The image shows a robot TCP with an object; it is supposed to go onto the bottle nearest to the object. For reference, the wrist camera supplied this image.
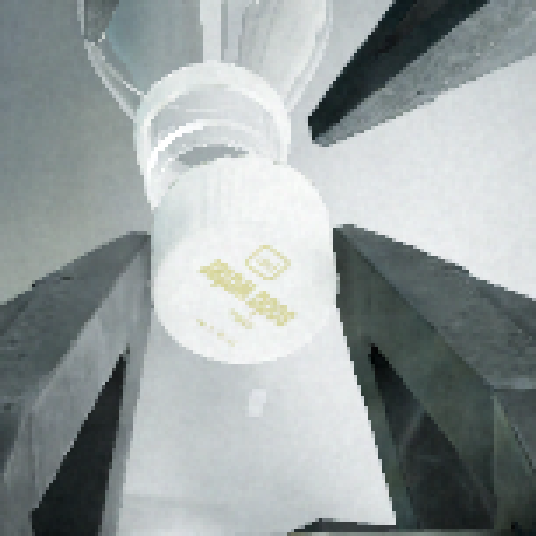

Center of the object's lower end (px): (240, 229)
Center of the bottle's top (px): (214, 194)
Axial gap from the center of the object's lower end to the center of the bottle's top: 14.8 mm
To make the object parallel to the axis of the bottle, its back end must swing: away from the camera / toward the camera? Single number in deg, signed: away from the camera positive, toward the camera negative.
1
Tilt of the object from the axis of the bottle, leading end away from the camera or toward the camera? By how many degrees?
Away, 1 degree
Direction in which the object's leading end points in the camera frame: [0.01, -0.53, 0.85]
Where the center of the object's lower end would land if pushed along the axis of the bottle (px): (236, 182)
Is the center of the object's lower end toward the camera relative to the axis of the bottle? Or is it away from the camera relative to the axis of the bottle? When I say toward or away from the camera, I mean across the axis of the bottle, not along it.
Toward
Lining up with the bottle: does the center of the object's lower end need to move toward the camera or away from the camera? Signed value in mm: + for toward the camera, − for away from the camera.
-2.4
